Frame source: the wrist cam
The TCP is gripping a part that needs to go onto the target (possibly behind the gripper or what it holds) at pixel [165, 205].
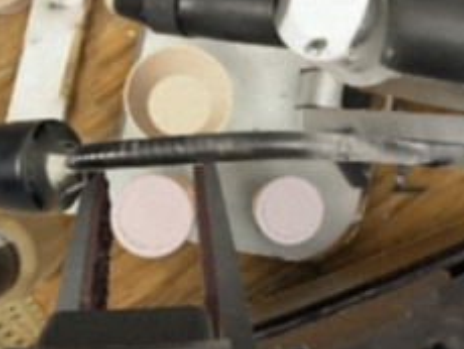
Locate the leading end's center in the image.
(152, 216)

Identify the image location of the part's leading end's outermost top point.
(153, 175)

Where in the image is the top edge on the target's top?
(165, 173)

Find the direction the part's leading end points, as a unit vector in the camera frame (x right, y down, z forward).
[0.06, 0.24, 0.97]

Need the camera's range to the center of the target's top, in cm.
21.1 cm

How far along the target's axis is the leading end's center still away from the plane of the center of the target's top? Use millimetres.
Hard to tell when looking along the axis: roughly 21 to 43 mm. A side view would settle it.

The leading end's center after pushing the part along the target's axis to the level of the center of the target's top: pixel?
(159, 209)

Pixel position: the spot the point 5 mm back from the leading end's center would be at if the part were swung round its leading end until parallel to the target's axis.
(151, 218)

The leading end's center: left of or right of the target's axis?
Left

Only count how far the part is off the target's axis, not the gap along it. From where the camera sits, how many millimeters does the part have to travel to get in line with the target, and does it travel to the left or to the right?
2.3 mm, to the right

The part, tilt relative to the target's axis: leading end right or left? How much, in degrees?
Unclear from this view: probably between 24° left and 5° right. A closer look or another angle would help.

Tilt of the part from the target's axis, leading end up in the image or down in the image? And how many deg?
Unclear from this view: probably between 11° up and 17° down. I'd look again from closer, or from another side.

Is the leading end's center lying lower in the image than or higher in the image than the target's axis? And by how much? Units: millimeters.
Lower, 1.7 mm

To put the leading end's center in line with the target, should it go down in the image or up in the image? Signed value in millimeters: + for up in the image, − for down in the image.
1.7
